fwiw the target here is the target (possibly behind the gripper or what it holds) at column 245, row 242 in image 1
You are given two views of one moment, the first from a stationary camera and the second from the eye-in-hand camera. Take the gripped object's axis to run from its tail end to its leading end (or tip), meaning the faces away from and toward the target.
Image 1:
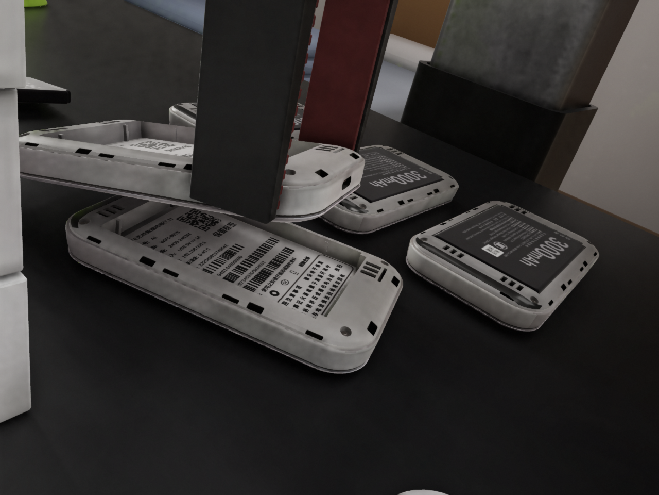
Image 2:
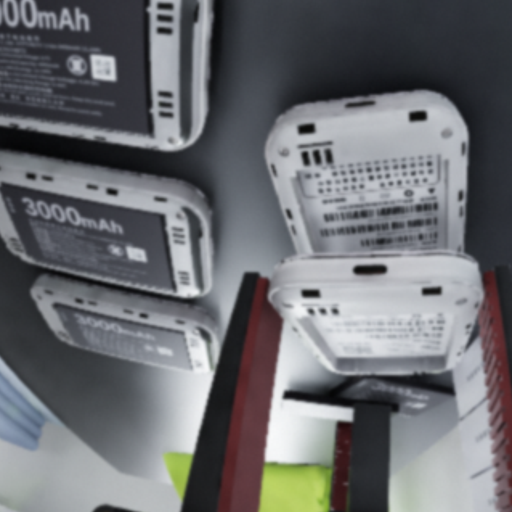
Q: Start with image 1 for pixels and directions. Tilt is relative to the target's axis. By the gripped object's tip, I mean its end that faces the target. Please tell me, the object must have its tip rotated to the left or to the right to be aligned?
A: To the left.
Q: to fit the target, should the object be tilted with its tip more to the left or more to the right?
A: left
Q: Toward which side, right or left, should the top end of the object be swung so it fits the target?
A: right
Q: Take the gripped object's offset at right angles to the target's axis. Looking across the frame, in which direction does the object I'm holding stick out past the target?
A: To the left.
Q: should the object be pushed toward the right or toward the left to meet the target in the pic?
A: toward the right
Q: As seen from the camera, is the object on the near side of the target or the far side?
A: far
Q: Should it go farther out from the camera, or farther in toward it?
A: Farther in toward the camera, 11.3 mm.
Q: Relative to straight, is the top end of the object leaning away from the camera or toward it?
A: It leans 10 degrees away from the camera.
